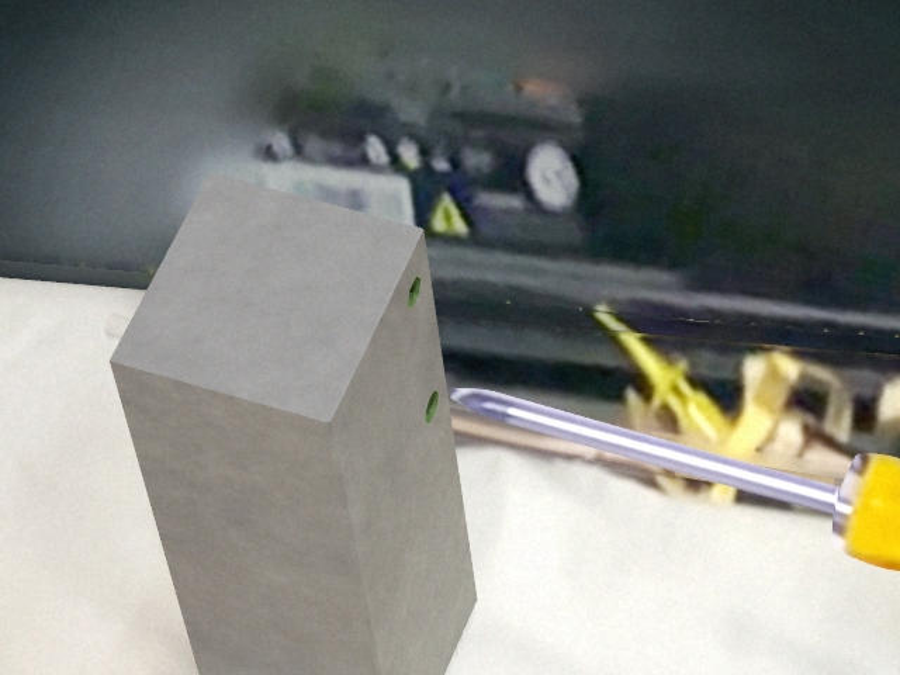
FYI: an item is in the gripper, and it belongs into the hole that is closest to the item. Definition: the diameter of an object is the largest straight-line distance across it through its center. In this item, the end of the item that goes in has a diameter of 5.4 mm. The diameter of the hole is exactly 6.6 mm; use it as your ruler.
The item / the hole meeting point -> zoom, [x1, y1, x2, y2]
[380, 300, 580, 500]
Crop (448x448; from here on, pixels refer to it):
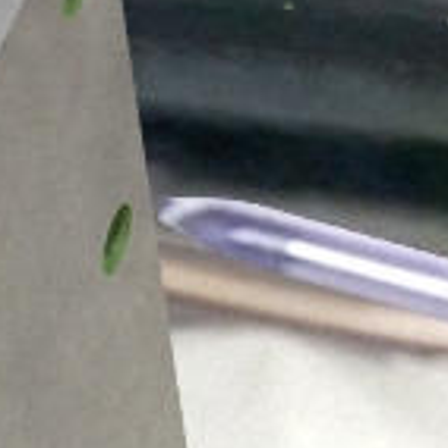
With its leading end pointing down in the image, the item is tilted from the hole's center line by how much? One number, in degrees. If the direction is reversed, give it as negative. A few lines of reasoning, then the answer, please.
Leading end at (164, 208)
20 mm back along its center line: (374, 268)
If it were straight, that would be at (374, 266)
The difference has a component of 2.0 px down in the image
At about 11.28 px/mm, that's 2.0 / 11.28 = 0.2 mm
Its rear end leans asin(0.2 / 20) = 1° that way, so its leading end points up in the image
So: -1
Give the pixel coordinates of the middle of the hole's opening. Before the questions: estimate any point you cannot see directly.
(117, 238)
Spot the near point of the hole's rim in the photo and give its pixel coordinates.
(107, 236)
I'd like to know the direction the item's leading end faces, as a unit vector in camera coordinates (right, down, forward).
[-0.92, -0.26, 0.28]
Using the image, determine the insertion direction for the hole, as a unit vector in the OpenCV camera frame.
[-0.93, -0.25, 0.27]
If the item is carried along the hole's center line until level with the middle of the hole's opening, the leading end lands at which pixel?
(121, 196)
